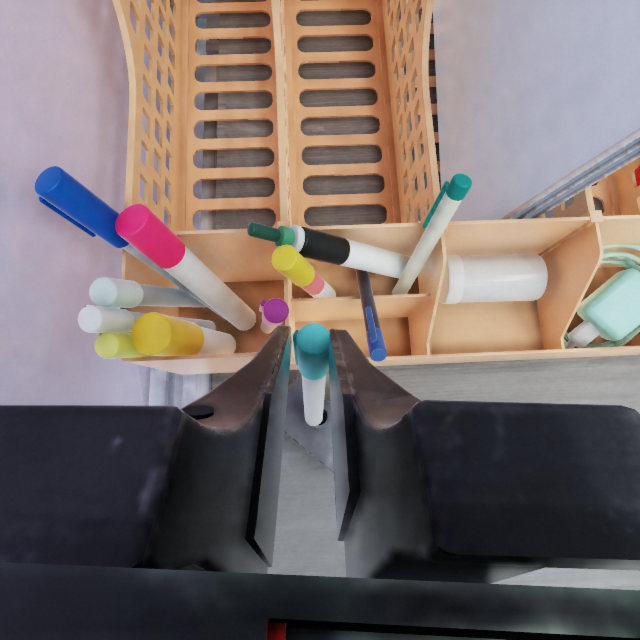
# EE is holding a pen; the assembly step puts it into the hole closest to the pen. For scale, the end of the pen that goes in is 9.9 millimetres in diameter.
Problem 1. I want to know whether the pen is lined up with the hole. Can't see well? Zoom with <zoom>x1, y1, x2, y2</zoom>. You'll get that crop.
<zoom>250, 360, 350, 460</zoom>
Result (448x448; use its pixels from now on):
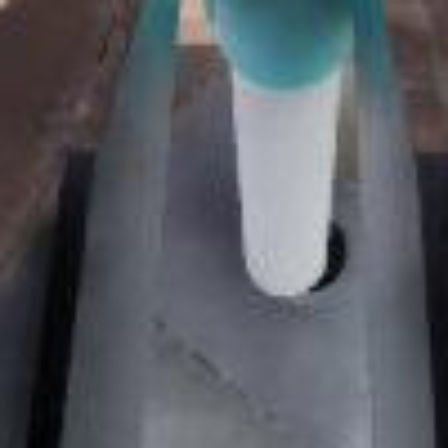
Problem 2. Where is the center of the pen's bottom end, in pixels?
(285, 258)
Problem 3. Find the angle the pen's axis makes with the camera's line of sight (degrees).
14 degrees
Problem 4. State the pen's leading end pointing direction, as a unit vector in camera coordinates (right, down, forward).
[-0.01, 0.45, 0.89]
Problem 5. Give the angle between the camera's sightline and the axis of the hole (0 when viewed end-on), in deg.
2 degrees
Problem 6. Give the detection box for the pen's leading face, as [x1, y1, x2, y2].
[245, 218, 325, 299]
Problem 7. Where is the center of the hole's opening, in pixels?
(312, 261)
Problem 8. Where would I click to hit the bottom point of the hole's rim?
(312, 307)
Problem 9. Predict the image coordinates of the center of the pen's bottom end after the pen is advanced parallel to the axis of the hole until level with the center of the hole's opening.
(285, 257)
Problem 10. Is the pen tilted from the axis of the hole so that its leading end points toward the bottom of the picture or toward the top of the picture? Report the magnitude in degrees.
Down, 16 degrees
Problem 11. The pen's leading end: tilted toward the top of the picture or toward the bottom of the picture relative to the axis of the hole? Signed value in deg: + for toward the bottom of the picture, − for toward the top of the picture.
16
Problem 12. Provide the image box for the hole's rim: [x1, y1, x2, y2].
[267, 215, 357, 307]
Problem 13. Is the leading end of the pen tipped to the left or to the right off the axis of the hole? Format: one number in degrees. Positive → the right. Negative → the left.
0
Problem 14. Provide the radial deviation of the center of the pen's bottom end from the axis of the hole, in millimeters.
3 mm
